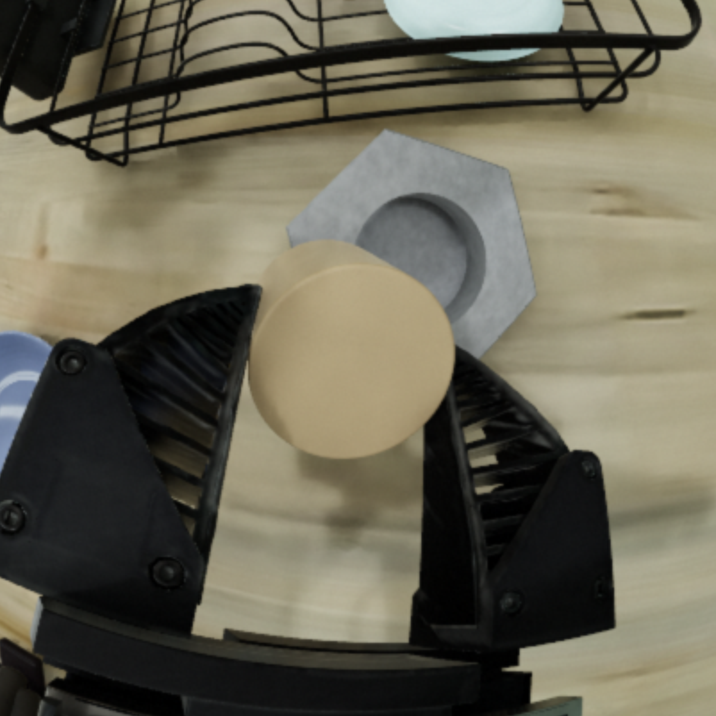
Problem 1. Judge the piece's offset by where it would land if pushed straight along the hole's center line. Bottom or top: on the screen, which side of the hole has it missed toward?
bottom
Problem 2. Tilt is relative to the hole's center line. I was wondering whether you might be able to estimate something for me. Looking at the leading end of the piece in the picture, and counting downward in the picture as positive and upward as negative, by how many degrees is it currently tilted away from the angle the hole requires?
-5.5°
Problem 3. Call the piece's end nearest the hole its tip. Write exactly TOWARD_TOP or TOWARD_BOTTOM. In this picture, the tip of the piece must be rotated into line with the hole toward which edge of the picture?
TOWARD_BOTTOM
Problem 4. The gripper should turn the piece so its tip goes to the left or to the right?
So the tip goes to the right.
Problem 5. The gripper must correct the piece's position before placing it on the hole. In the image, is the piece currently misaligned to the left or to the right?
To the left
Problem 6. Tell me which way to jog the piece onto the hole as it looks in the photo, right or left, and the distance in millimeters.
Right, 43.8 millimeters
